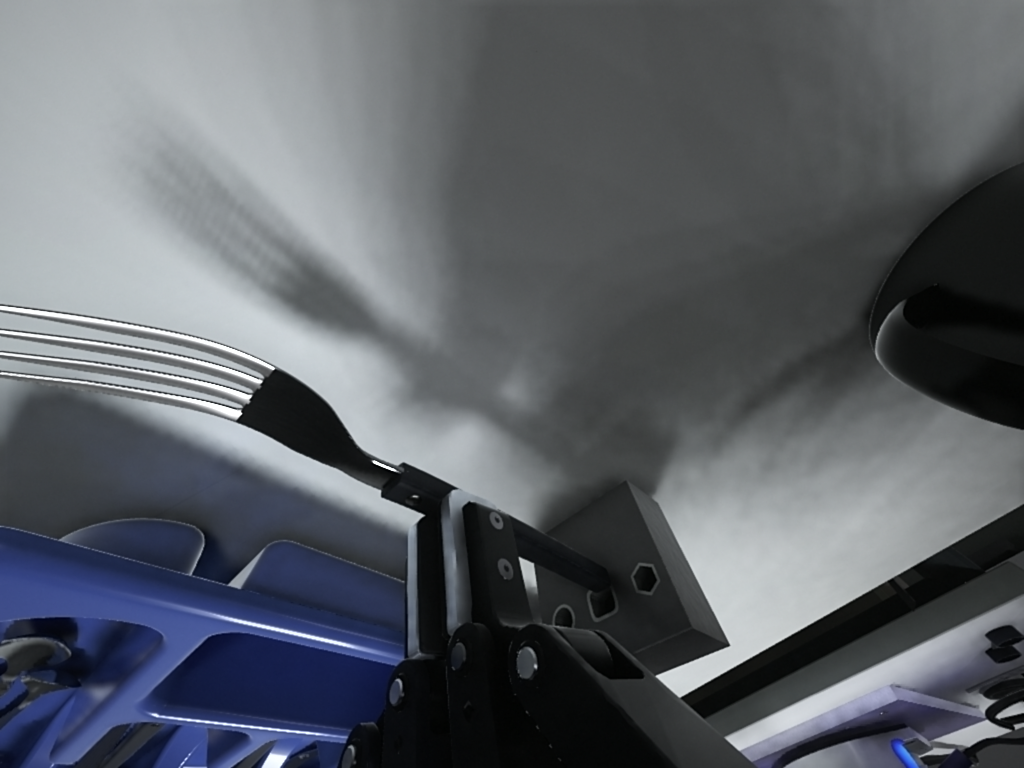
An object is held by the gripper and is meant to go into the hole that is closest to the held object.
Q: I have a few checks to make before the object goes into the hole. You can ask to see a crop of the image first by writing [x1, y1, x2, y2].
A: [520, 520, 650, 650]
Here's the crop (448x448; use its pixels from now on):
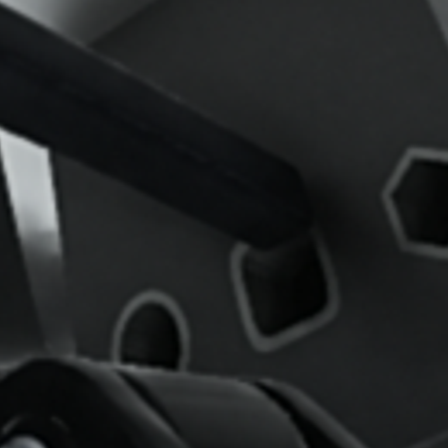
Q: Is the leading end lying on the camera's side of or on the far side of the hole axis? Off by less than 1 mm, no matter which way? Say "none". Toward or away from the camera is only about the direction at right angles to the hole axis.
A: Far side
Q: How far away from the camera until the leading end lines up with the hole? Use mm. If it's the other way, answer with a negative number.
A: -2.2
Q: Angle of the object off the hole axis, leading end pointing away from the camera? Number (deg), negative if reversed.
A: +1
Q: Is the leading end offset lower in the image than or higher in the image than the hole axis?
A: Higher
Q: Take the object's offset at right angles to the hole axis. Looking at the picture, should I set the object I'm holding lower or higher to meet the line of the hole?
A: lower
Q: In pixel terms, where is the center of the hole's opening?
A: x=282, y=278
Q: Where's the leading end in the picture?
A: x=280, y=209
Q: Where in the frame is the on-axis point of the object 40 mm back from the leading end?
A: x=76, y=113
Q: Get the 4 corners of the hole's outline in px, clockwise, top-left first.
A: x=235, y=253, x=306, y=214, x=334, y=306, x=258, y=344
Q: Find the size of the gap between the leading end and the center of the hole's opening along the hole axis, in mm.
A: 1.1 mm
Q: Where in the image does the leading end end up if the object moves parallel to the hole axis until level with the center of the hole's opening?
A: x=285, y=211
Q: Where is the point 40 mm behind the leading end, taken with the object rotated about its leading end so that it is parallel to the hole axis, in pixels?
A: x=72, y=108
